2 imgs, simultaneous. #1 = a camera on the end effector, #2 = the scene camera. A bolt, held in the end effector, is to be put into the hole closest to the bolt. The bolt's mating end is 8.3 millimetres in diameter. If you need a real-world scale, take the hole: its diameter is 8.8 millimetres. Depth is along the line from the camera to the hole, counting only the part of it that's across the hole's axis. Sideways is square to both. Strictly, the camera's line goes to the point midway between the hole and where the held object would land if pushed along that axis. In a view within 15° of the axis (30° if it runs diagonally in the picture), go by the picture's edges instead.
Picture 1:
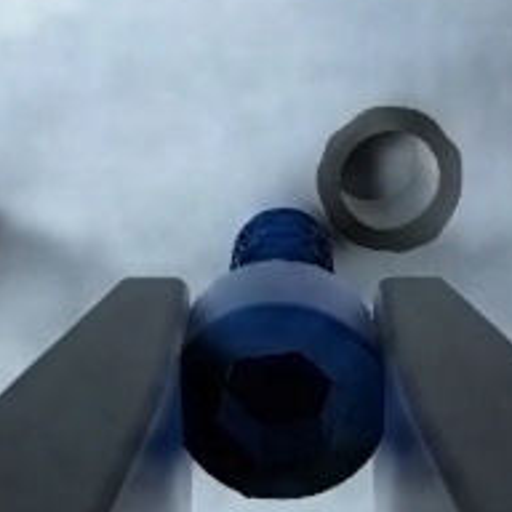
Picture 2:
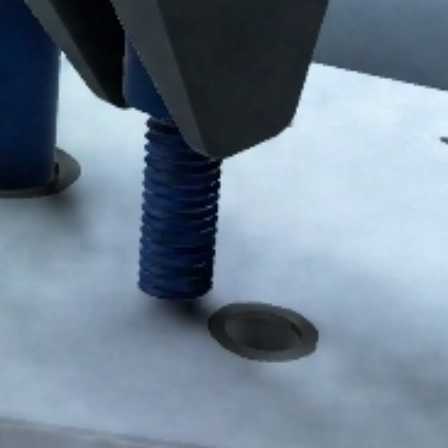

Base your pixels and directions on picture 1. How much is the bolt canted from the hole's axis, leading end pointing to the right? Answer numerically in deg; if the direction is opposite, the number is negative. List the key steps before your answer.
Leading end at (282, 253)
20 mm back along its center line: (281, 349)
If it were straight, that would be at (304, 348)
The difference has a component of 21.1 px to the left
At about 15.3 px/mm, that's 21.1 / 15.3 = 1.4 mm
Its back end leans asin(1.4 / 20) = 4° that way, so its leading end points to the right
Answer: 4

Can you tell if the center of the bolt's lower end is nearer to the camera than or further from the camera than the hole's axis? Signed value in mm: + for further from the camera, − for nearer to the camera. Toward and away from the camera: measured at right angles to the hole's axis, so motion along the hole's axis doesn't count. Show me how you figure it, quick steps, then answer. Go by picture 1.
Picture 1: leading end at (282, 253), hole at (390, 181)
Picture 2: leading end at (175, 285), hole at (263, 330)
Let g be the gap along the axis, d the offset away from picture 1's camera, and s the offset to the right in picture 1
s ≈ -10.9 mm
In picture 1 it looks -0.4 mm out along the axis: 0.3 g + 0.93 d + 0.2 s = -0.4
In picture 2 it looks 3.2 mm out along the axis: 0.87 g - 0.47 d - 0.17 s = 3.2
Solving: g = 2.2 mm, d = 1.2 mm
Answer: 1.2
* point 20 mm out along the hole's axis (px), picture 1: (443, 254)
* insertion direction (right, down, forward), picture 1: [-0.06, -0.30, 0.95]
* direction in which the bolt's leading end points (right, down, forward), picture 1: [0.01, -0.30, 0.95]
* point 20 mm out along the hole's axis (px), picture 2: (292, 166)
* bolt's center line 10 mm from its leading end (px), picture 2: (180, 201)
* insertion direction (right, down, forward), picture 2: [-0.23, 0.81, 0.53]
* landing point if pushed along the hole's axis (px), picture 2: (173, 302)
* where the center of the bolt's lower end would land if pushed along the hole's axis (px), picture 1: (280, 245)

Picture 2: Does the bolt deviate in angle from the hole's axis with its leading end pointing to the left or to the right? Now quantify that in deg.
right, 3°

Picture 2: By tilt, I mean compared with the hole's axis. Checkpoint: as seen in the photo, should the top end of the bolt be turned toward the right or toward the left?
right
